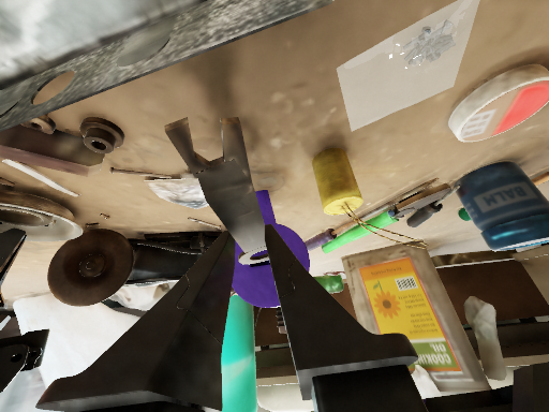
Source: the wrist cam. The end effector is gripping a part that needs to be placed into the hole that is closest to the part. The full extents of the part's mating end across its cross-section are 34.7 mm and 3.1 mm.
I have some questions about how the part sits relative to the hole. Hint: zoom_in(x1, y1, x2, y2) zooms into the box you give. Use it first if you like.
zoom_in(200, 160, 320, 280)
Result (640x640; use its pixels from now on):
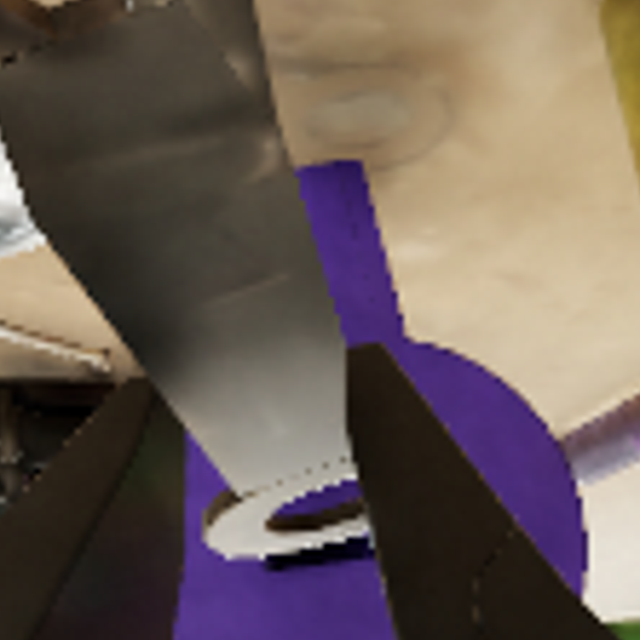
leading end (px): (349, 526)
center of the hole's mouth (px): (362, 540)
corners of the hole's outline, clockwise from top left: (260, 535), (460, 508), (465, 545), (263, 572)
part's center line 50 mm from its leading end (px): (304, 430)
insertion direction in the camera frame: [0.09, 0.45, 0.89]
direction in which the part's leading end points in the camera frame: [0.07, 0.47, 0.88]

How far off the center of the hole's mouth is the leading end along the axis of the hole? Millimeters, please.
Unclear when looking along the axis: roughly 25 to 48 mm. A side view would settle it.
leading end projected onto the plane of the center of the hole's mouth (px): (370, 562)
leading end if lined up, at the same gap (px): (339, 501)

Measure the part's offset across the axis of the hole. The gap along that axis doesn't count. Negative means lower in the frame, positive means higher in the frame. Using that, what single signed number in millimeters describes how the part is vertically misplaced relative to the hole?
-4.2 mm

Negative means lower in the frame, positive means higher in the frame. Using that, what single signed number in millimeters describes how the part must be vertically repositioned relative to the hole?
+4.2 mm

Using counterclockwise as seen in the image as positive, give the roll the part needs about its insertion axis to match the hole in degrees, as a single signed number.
-11.4

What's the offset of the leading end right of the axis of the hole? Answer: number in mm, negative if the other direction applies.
+1.7

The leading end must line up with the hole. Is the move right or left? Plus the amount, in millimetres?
left, 1.7 mm

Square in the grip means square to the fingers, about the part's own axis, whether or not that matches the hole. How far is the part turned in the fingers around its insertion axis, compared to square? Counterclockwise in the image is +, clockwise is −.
11.0°

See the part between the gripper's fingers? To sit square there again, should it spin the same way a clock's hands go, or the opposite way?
It should spin the same way as a clock's hands, by 11.0°.
